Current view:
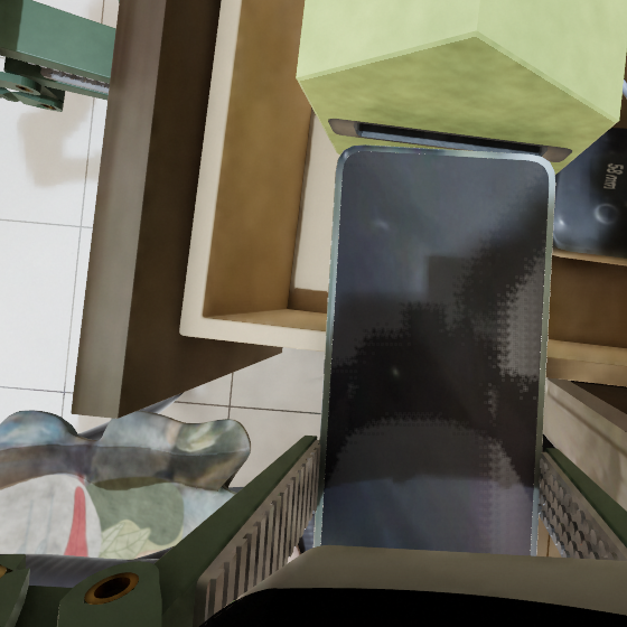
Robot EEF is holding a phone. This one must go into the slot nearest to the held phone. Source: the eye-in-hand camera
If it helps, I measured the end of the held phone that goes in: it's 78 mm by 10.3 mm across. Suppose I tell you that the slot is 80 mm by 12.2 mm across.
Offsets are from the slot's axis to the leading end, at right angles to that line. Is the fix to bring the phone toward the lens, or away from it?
Away from the lens, 19.8 mm.
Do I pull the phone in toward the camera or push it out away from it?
Push it out away from the camera, 19.8 mm.
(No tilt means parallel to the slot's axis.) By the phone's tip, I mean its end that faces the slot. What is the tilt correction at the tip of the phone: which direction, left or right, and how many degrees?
Right, 3°
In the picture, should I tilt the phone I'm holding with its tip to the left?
No
